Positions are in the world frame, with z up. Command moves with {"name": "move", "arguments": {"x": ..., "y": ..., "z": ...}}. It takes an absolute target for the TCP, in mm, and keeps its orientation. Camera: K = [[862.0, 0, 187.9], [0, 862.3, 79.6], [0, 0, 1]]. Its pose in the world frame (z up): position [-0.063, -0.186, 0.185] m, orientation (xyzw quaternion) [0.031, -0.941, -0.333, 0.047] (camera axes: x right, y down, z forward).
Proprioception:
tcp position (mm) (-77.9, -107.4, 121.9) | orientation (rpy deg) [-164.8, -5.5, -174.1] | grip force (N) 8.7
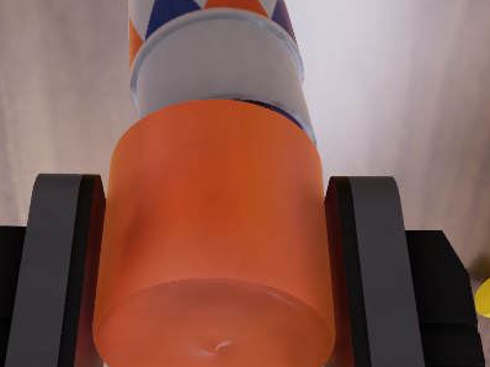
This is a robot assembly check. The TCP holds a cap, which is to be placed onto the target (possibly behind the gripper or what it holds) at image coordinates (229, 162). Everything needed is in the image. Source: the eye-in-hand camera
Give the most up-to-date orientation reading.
[-164.8, -5.5, -174.1]

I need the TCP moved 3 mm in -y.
{"name": "move", "arguments": {"x": -77.9, "y": -110.4, "z": 121.9}}

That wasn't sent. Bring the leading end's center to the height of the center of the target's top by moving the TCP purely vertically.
{"name": "move", "arguments": {"x": -77.9, "y": -107.4, "z": 114.7}}
